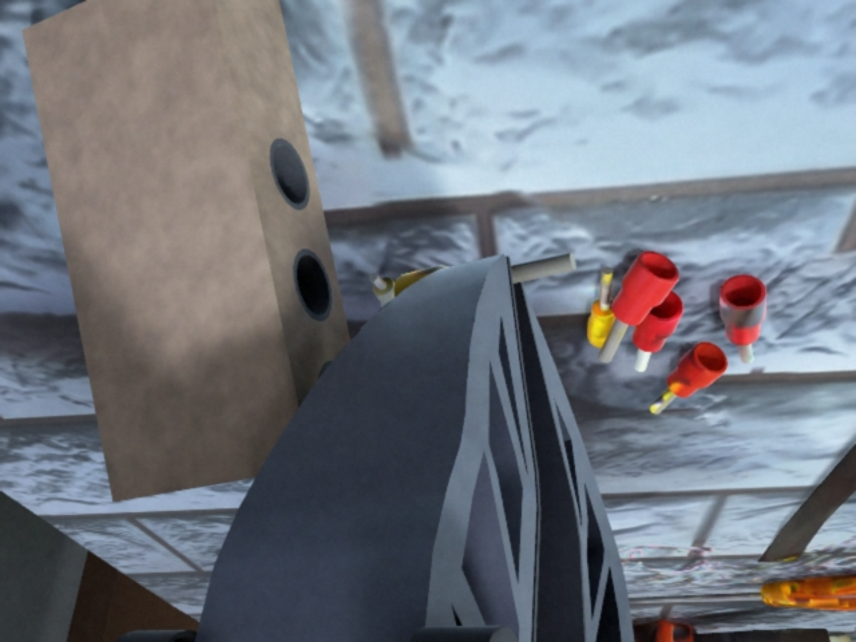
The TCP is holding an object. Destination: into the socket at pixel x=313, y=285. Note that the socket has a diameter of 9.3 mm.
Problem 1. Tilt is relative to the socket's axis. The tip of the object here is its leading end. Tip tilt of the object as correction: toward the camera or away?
As correction, the tip should be tilted 7° toward the camera.
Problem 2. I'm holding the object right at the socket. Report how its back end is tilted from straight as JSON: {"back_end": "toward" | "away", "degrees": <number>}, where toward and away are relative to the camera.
{"back_end": "toward", "degrees": 7}
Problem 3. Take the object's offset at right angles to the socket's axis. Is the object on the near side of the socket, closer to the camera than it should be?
No
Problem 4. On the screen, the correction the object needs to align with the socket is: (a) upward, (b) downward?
(a) upward
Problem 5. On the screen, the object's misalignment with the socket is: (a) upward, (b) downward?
(b) downward
